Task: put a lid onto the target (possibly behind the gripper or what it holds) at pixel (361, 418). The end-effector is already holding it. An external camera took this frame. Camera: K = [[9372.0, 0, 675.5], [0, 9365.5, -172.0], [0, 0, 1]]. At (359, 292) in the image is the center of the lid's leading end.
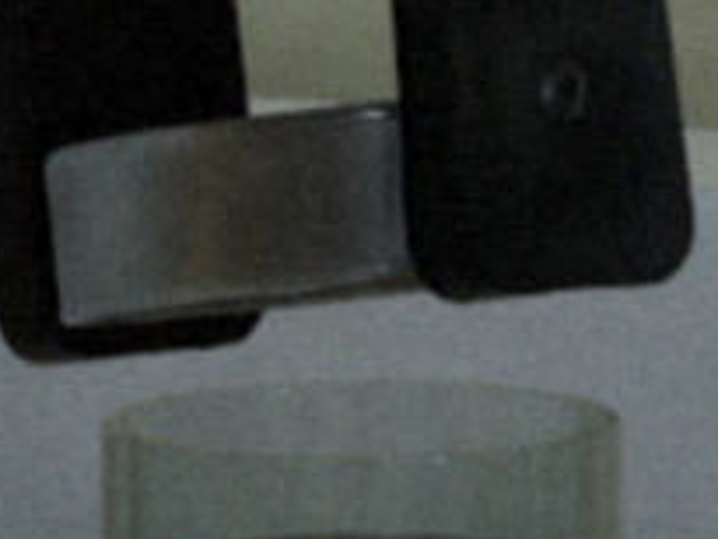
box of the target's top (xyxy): [98, 379, 622, 458]
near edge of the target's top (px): (361, 459)
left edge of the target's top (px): (98, 419)
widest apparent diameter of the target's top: 524 px
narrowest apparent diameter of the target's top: 79 px
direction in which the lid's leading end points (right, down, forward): [0.12, 0.99, -0.08]
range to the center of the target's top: 70.0 cm

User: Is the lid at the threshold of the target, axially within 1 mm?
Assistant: no
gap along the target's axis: 9.4 mm
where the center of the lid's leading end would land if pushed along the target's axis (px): (360, 417)

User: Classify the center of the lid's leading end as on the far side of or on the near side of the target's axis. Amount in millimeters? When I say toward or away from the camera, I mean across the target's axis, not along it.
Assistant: 0.4 mm to the far side

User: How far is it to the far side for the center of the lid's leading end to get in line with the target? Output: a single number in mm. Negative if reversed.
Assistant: -0.4

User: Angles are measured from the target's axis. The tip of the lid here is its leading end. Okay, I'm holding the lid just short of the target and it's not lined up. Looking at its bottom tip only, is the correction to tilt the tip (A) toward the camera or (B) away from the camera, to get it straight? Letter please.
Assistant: B

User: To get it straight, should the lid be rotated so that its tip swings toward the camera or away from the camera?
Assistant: Away from the camera

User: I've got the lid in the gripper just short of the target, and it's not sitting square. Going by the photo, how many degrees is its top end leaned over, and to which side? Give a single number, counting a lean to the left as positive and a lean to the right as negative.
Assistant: 6.3°

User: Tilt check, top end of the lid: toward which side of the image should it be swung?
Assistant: Right
